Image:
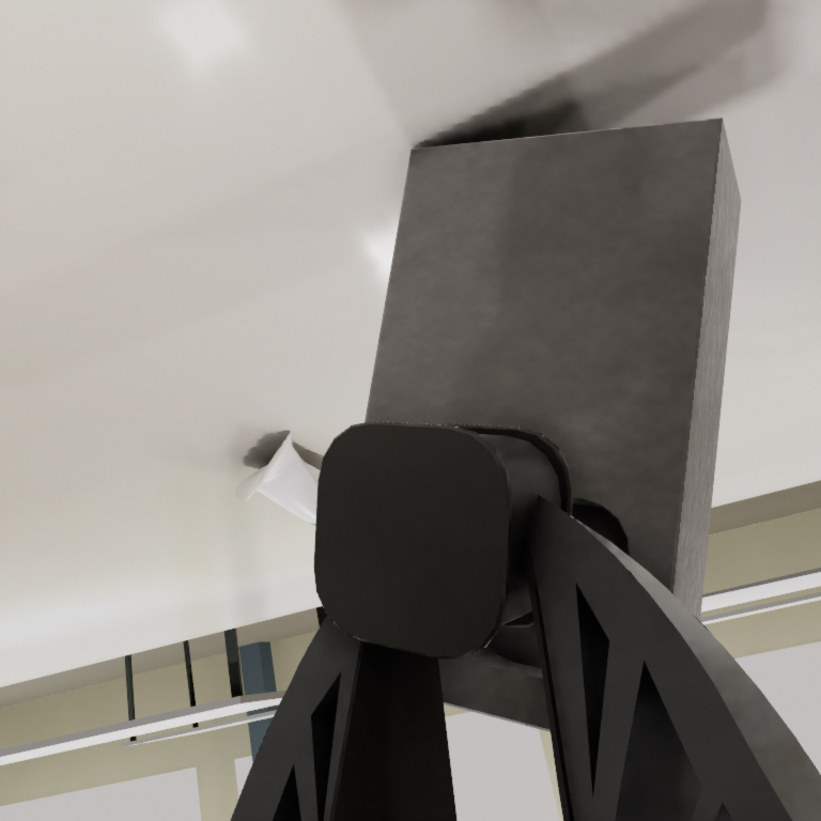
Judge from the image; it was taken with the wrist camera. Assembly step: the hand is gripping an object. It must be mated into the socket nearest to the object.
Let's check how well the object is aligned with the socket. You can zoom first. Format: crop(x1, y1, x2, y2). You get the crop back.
crop(250, 330, 720, 800)
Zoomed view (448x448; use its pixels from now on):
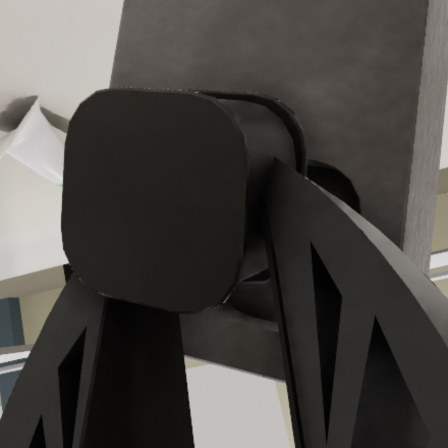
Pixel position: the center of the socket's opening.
(271, 240)
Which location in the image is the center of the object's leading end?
(222, 182)
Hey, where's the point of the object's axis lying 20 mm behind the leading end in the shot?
(149, 196)
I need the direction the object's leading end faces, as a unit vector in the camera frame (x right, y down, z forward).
[0.53, 0.03, 0.85]
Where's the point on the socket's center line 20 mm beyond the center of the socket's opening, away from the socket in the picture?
(230, 236)
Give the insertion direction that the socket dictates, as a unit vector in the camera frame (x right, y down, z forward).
[0.45, 0.22, 0.87]
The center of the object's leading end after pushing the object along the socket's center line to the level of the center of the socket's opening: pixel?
(281, 198)
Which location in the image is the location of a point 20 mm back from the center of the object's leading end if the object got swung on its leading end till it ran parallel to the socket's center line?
(162, 166)
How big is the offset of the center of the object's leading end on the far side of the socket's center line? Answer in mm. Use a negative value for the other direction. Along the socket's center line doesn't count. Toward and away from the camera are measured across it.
-1
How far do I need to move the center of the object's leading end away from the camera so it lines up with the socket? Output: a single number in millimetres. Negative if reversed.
1
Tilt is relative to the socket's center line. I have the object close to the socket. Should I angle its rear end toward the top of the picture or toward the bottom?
Top
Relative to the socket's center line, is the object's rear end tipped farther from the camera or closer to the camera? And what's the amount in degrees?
farther, 4°
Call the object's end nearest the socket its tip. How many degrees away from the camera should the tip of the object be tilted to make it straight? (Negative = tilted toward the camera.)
4°
